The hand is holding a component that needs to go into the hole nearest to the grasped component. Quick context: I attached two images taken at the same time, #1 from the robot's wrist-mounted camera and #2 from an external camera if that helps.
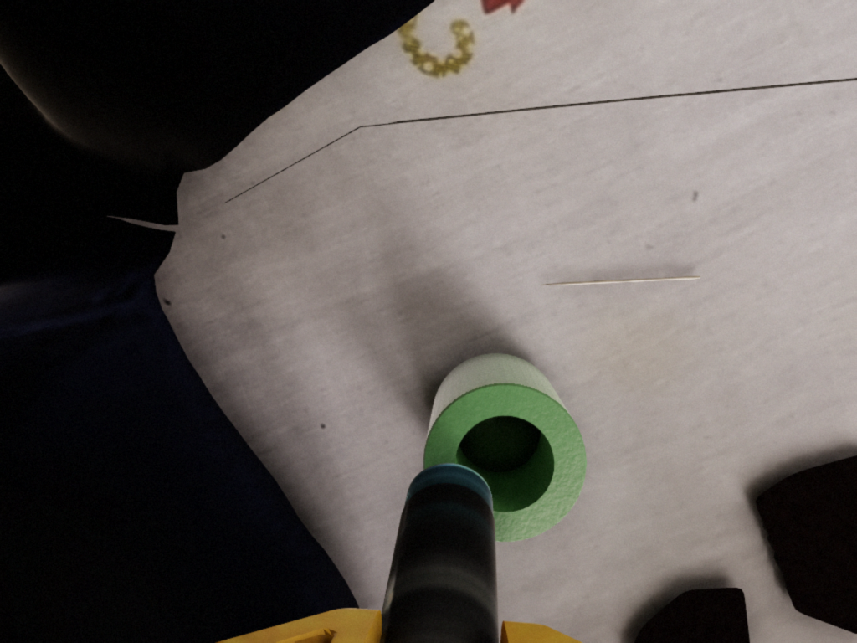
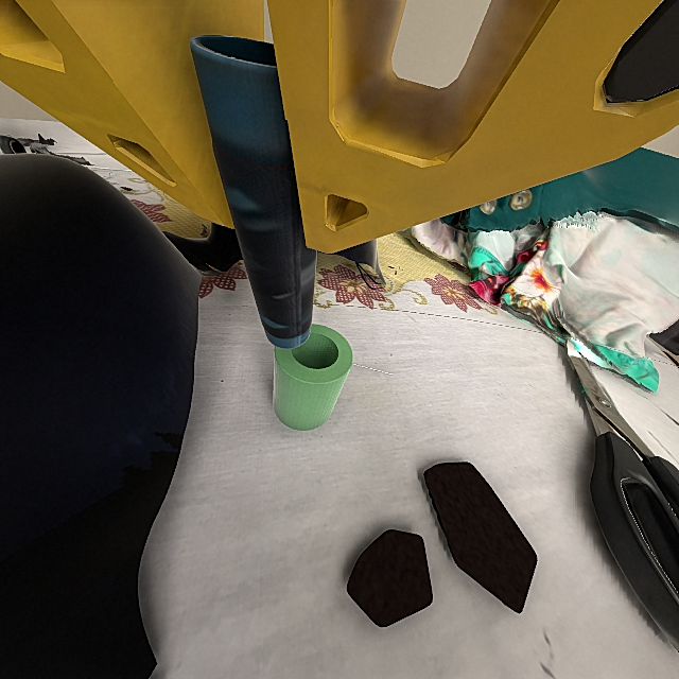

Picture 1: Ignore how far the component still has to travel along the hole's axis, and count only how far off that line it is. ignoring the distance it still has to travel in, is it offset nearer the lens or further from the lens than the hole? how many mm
further from the lens, 3 mm

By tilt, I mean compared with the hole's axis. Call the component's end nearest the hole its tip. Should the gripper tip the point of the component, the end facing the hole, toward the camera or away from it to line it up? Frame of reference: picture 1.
Away from it

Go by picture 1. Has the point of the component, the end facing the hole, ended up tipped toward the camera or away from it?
Toward the camera

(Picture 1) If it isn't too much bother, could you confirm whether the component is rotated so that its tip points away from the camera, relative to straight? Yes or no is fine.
No

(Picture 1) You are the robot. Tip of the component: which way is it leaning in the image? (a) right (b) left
a

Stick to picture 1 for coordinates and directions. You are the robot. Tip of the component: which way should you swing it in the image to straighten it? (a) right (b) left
b

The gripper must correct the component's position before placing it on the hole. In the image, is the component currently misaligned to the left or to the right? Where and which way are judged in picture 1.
To the left

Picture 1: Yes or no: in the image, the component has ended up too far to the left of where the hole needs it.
Yes
